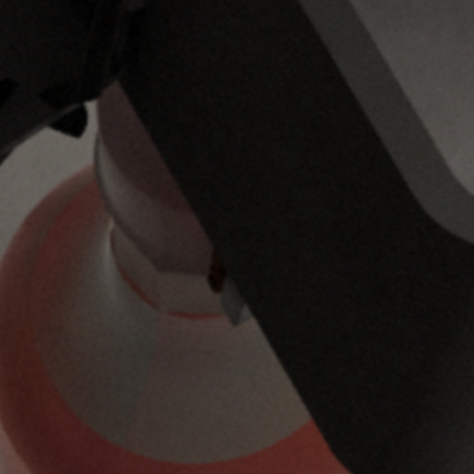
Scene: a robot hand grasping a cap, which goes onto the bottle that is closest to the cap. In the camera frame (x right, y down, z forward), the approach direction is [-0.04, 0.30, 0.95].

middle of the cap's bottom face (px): (214, 156)
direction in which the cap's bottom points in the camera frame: [-0.03, 0.30, 0.95]
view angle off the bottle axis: 17°
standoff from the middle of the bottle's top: 17.2 mm
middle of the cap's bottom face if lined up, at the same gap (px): (200, 154)
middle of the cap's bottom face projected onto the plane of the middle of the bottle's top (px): (214, 195)
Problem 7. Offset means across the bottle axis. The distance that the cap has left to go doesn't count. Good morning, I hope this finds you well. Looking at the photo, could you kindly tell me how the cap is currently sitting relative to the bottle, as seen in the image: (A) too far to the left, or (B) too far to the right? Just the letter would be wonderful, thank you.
B
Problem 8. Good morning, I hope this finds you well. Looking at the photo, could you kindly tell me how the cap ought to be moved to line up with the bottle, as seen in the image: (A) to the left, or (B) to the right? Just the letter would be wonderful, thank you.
A
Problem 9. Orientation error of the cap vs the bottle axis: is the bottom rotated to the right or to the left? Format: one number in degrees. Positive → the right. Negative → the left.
1
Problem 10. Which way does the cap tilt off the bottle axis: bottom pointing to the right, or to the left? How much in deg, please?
right, 1°
